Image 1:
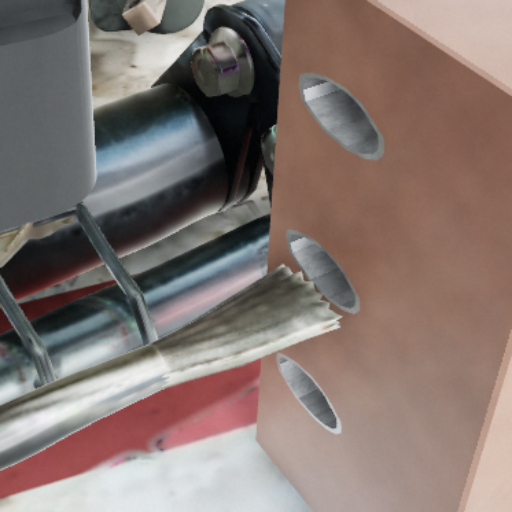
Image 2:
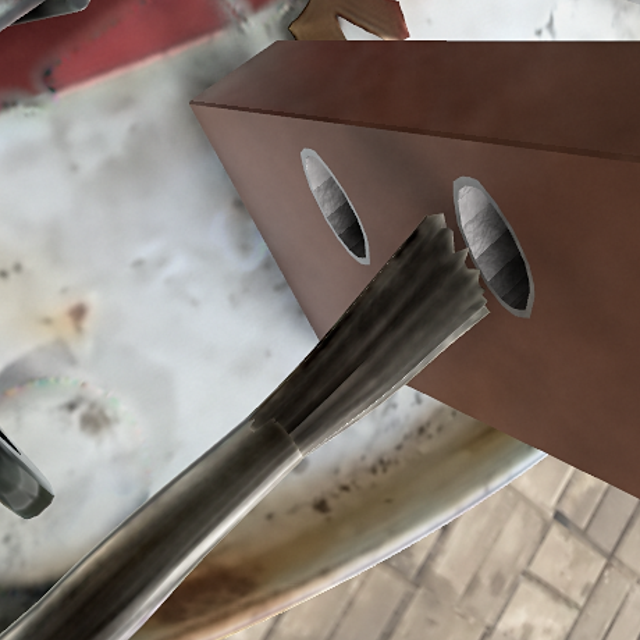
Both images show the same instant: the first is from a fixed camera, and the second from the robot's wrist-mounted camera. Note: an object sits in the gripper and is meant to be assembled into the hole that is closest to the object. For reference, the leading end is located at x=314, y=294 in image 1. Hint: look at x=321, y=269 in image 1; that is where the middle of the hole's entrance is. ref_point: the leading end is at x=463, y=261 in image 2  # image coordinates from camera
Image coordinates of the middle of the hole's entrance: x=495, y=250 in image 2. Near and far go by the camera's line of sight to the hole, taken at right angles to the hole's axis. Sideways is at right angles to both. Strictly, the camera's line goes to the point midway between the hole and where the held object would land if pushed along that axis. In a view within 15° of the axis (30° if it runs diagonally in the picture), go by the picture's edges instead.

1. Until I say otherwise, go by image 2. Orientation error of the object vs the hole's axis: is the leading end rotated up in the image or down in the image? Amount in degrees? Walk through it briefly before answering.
Leading end at x=463, y=261
50 mm back along its center line: x=133, y=553
If it were straight, that would be at x=137, y=557
The difference has a component of 5.6 px up in the image
At about 9.97 px/mm, that's 5.6 / 9.97 = 0.6 mm
Its rear end leans asin(0.6 / 50) = 1° that way, so its leading end points down in the image
Answer: 1 deg down
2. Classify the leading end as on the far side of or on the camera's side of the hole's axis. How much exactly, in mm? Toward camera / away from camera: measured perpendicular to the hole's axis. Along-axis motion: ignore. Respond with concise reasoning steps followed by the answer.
Image 2: leading end at x=463, y=261, hole at x=495, y=250
Image 1: leading end at x=314, y=294, hole at x=321, y=269
Let g be the gap along the axis, d the offset away from image 2's camera, and s the offset downward in image 2
s ≈ -1.6 mm
In image 2 it looks 3.5 mm out along the axis: 0.86 g + 0.51 d = 3.5
In image 1 it looks 3.3 mm across the axis (down is positive): 0.98 d + 0.19 s = 3.3
Solving: g = 1.9 mm, d = 3.7 mm
Answer: 3.7 mm to the far side
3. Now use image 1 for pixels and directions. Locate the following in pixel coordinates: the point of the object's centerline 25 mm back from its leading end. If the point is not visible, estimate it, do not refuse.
x=187, y=349
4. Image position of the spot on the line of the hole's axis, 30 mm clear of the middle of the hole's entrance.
x=168, y=336
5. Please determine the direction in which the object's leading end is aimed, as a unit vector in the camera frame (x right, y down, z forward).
[0.85, -0.33, 0.41]
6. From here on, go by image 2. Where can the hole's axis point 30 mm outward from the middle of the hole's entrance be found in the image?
x=311, y=419
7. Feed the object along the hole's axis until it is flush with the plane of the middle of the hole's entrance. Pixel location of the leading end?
x=474, y=251
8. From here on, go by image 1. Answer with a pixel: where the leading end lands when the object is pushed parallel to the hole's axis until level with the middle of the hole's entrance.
x=323, y=290
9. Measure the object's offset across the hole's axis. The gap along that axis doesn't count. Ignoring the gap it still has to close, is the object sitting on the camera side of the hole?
No
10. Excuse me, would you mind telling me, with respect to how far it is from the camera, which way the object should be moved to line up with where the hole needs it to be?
Nearer the camera
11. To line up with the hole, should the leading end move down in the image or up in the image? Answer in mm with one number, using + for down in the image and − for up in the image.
-3.3
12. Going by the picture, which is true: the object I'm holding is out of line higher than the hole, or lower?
lower
